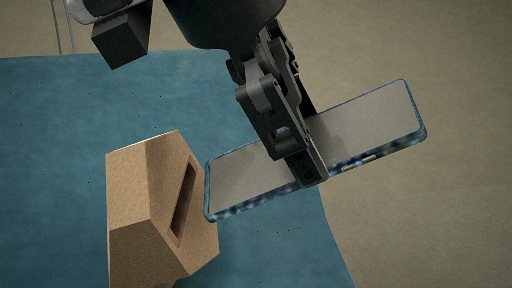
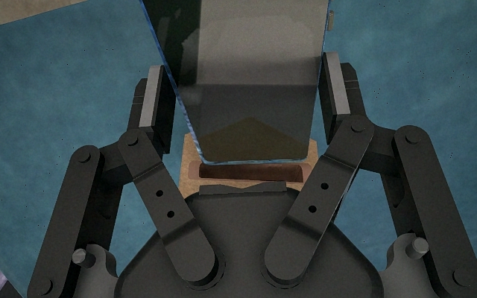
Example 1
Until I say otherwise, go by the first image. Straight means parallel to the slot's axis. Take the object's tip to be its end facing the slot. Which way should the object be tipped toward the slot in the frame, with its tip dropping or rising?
rising

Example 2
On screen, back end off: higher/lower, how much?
Higher, 6°

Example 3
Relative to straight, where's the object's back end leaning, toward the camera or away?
It's leaning away from the camera.
